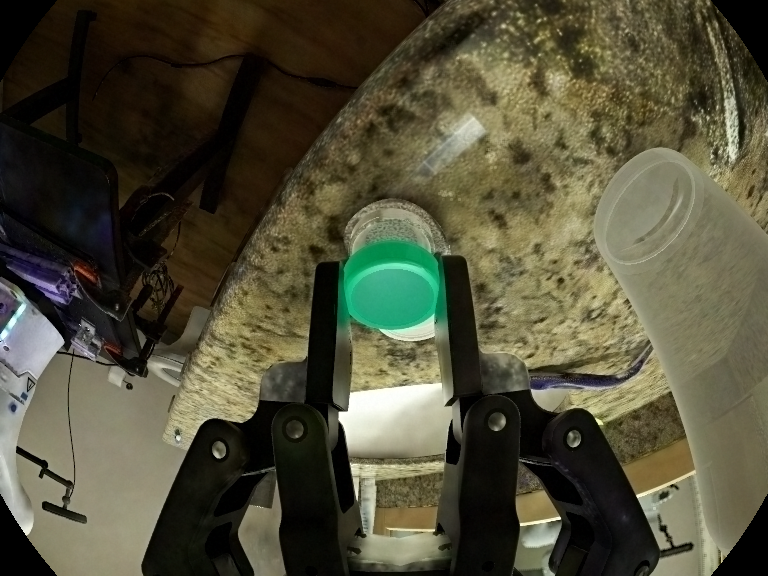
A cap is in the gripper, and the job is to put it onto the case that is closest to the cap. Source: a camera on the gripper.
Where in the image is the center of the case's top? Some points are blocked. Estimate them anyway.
(391, 253)

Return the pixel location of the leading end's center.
(392, 280)

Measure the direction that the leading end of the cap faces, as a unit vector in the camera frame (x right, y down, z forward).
[0.00, -0.70, 0.71]

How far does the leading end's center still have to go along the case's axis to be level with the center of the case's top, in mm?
7.9 mm

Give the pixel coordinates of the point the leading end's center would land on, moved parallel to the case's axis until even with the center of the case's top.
(391, 263)

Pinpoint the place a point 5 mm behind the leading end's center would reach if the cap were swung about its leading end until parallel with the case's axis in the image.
(392, 292)

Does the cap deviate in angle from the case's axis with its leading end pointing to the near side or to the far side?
far side

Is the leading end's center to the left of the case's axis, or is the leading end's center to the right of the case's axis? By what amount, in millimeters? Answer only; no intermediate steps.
0.0 mm

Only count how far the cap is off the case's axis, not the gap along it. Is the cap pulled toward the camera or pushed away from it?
pushed

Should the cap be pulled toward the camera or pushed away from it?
pulled

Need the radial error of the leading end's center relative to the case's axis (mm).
4.1 mm
